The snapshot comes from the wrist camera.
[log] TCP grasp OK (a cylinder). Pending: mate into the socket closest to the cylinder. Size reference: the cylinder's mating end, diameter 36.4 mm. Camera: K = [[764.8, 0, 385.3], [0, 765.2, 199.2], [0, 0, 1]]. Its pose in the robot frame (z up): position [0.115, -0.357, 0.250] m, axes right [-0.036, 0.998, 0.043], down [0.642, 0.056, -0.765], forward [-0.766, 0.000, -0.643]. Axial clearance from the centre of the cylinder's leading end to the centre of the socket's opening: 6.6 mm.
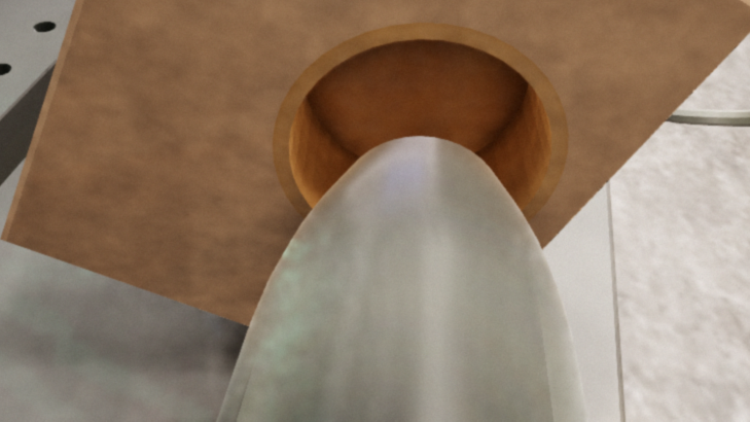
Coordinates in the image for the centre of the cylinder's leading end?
[421, 202]

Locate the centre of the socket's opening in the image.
[419, 157]

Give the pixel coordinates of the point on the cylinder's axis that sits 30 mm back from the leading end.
[411, 336]

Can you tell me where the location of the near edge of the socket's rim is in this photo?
[414, 39]

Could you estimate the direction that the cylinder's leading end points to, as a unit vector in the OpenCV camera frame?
[0.08, -0.55, 0.83]

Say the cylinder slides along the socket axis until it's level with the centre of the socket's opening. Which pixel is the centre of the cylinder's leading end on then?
[419, 175]

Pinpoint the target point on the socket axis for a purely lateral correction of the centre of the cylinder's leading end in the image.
[420, 183]

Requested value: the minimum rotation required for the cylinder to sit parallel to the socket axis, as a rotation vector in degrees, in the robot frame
[0, 6, 4]

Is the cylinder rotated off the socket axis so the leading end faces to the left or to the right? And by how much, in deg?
right, 4 degrees

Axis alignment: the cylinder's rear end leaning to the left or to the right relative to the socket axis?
left

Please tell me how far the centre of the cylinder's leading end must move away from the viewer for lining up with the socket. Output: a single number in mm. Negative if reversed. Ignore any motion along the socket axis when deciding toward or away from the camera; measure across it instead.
-4

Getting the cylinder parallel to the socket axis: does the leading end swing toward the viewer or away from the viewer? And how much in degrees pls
toward, 7 degrees

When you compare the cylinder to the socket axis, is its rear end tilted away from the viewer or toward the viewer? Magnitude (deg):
toward, 7 degrees

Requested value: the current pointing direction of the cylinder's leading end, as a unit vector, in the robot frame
[-0.99, 0.05, -0.11]

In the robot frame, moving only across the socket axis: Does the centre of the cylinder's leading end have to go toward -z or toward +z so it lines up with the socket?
+z

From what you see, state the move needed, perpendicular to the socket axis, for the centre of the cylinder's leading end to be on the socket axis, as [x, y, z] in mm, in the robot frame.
[0.0, -0.3, 3.8]
